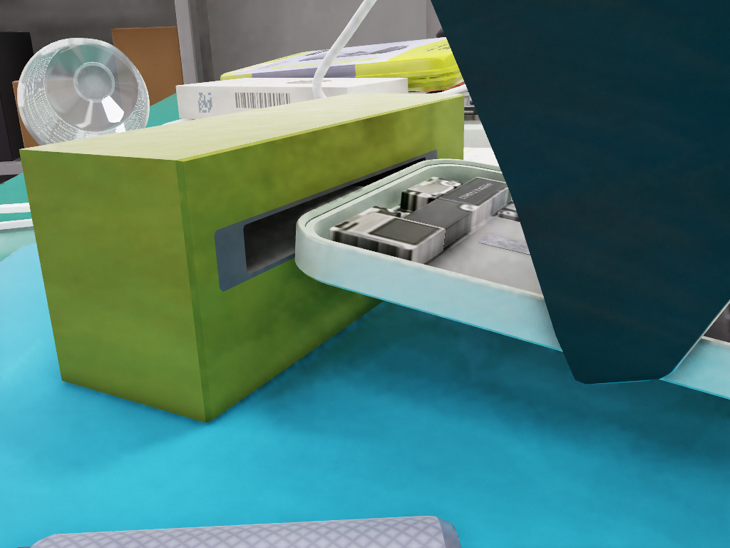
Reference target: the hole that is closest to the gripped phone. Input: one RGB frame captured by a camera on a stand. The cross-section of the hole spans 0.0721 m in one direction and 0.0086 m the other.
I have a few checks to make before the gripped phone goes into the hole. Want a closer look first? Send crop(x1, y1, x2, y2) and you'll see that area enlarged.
crop(200, 50, 600, 450)
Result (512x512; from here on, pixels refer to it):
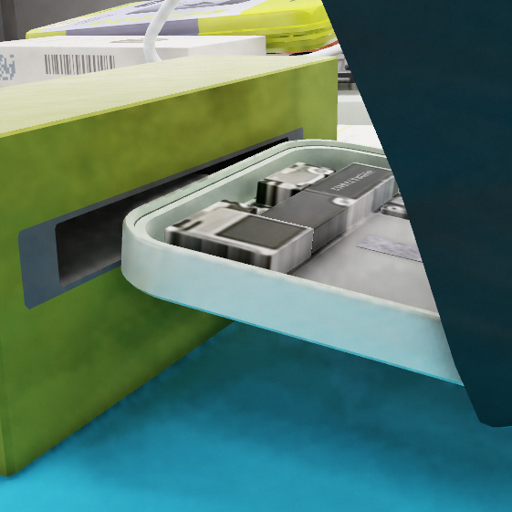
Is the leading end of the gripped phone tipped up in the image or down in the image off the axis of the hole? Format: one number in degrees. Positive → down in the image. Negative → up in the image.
-7
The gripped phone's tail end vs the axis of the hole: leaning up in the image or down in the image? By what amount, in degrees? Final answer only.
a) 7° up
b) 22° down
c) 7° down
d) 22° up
c
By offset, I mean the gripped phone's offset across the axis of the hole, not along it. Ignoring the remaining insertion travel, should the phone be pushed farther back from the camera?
No.
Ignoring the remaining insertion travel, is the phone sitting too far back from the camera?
Yes.
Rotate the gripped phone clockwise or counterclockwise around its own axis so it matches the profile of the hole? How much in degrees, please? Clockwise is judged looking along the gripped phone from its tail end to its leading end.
1° clockwise
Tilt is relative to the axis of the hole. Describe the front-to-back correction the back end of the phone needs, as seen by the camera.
Leaning toward the camera
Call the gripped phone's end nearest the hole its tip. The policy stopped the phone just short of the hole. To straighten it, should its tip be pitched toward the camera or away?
Its tip should be pitched away from the camera.
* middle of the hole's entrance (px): [196, 198]
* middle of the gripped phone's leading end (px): [214, 192]
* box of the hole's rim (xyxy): [54, 136, 288, 288]
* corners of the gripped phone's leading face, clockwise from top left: [114, 214], [290, 138], [286, 176], [112, 265]
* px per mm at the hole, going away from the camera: 3.0
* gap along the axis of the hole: 2 mm
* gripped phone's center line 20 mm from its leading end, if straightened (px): [329, 202]
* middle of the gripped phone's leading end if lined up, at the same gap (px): [208, 199]
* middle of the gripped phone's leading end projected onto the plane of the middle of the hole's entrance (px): [202, 191]
